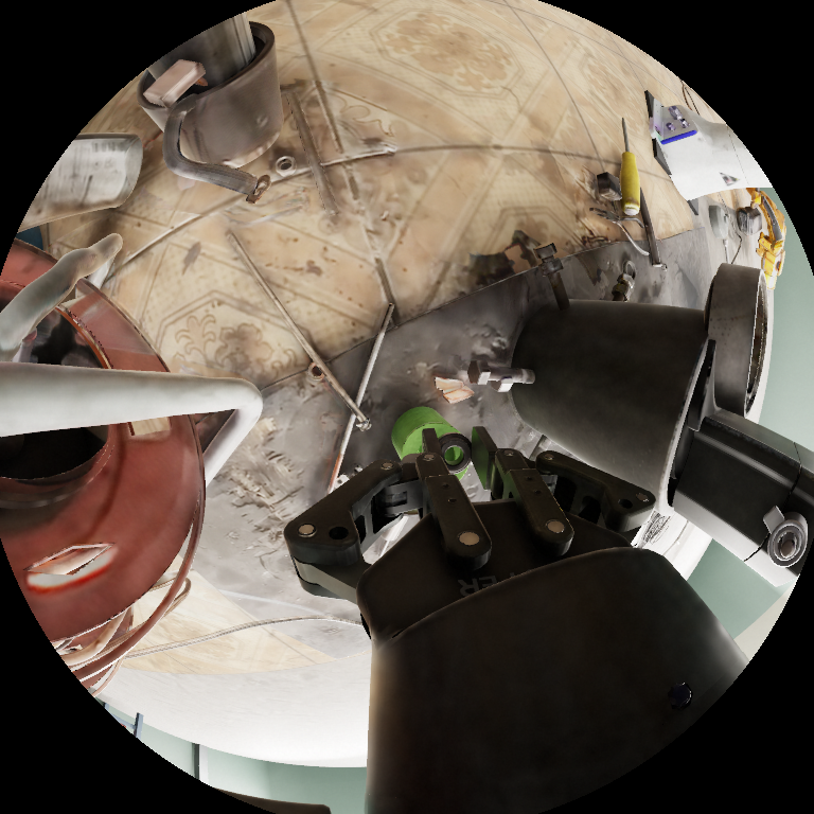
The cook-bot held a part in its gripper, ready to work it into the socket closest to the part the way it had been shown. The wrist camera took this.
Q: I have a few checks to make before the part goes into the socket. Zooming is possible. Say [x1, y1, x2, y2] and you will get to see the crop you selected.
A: [410, 410, 520, 520]
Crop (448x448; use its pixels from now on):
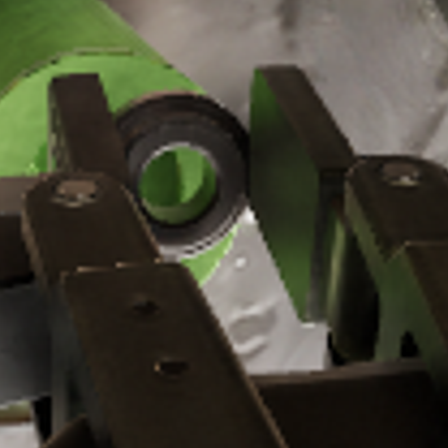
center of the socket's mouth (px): (104, 192)
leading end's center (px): (167, 170)
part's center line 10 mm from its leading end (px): (178, 186)
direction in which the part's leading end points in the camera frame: [-0.02, -0.07, 1.00]
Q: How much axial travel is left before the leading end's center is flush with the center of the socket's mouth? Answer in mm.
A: Hard to tell from nearly end-on: probably 3 to 23 mm. A look from the side would help.
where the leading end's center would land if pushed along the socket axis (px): (156, 156)
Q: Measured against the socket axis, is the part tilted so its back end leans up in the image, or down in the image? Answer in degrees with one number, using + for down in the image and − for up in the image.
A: 3.8
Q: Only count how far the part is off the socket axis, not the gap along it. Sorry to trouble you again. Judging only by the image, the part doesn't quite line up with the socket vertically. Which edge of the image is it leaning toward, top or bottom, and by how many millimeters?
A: Top, 6 mm
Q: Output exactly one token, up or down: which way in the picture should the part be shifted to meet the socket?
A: down
